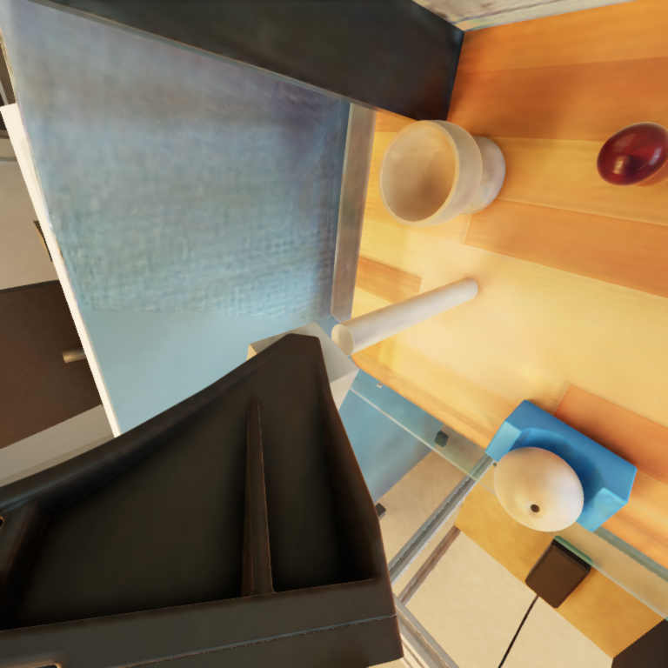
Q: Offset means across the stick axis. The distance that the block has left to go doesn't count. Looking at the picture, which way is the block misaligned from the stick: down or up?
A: Down

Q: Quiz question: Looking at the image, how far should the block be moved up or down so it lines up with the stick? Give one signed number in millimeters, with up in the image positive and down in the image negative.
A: +8.1 mm

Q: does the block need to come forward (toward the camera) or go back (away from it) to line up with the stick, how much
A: back, 2.0 mm

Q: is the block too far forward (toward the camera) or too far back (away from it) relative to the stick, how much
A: too far forward, 2.0 mm
